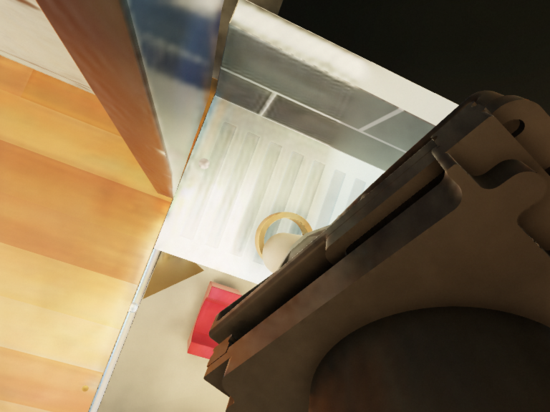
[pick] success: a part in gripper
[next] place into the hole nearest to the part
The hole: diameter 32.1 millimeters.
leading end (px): (282, 253)
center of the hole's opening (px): (287, 241)
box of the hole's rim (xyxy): [264, 217, 309, 264]
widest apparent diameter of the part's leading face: 43 px
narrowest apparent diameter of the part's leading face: 40 px
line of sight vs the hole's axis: 16°
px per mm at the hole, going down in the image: 1.4
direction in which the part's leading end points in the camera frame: [-0.26, 0.03, 0.97]
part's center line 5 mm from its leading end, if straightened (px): (284, 254)
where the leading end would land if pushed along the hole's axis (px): (282, 253)

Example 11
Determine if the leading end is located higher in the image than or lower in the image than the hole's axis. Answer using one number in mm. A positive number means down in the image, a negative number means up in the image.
+9

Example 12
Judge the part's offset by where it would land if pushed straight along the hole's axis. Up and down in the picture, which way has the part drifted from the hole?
Down
